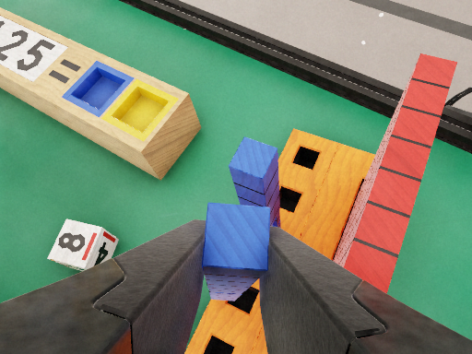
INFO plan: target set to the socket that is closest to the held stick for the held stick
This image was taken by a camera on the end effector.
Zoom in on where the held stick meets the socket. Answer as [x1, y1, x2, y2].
[170, 234, 290, 354]
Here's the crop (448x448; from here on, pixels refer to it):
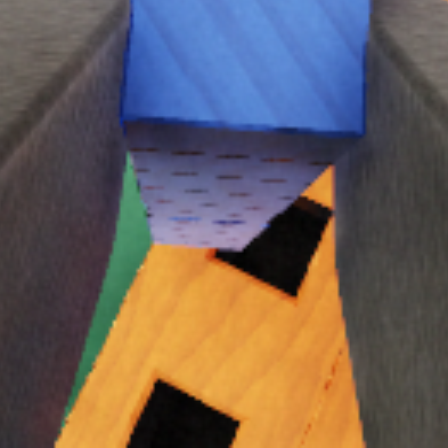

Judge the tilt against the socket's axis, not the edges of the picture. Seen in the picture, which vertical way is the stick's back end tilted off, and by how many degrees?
Down, 5.0°

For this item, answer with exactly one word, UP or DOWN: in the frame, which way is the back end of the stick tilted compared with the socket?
DOWN

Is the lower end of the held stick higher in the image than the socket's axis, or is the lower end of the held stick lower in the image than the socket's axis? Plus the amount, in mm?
Higher, 2 mm

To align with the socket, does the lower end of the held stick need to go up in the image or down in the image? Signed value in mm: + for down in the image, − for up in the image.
2

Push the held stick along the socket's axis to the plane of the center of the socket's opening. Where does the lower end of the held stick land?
[221, 221]

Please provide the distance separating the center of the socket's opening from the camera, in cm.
23.7 cm

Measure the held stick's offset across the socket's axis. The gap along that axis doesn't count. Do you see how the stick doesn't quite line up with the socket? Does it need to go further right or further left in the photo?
It needs to go further right.

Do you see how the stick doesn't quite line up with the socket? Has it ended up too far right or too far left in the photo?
It's ended up too far left.

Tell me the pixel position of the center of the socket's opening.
[273, 232]

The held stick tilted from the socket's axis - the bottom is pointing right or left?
Left

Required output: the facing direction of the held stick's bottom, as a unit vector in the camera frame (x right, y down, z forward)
[-0.05, 0.37, 0.93]

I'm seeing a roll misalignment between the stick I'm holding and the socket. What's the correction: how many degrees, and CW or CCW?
21.8° CW

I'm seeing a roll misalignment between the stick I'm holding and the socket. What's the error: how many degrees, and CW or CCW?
21.8° CCW
